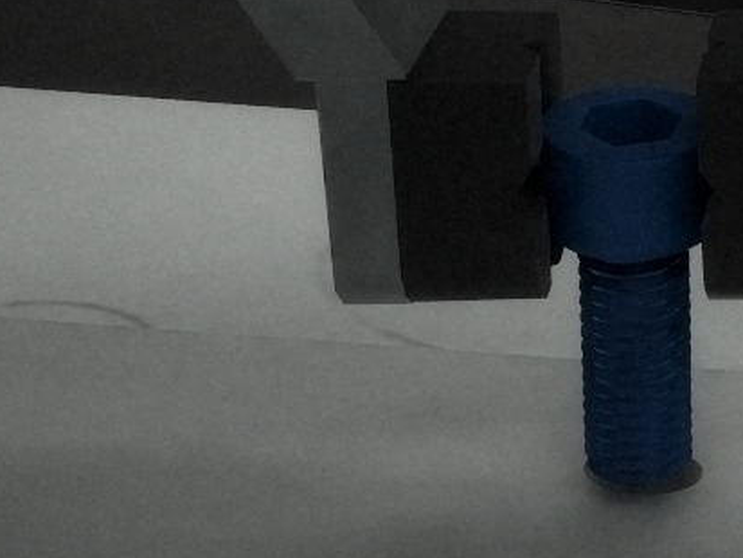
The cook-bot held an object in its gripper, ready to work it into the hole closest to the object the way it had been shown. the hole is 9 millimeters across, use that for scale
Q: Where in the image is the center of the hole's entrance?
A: [643, 468]

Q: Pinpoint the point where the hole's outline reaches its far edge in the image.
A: [644, 445]

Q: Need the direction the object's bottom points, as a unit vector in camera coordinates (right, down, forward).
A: [-0.02, 0.90, 0.44]

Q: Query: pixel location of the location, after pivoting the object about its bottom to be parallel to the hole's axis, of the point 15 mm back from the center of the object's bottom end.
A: [648, 271]

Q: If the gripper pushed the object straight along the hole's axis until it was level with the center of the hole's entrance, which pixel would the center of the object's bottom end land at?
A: [637, 485]

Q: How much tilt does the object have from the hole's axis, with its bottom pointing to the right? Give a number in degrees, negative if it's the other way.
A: +4

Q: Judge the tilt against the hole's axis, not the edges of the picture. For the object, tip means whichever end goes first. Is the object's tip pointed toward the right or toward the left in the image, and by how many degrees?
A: Toward the right, 4°

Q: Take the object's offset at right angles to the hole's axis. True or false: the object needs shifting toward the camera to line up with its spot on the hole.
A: False

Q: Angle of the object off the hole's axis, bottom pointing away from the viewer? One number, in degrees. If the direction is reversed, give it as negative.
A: +9

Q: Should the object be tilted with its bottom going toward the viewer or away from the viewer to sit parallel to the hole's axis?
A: toward
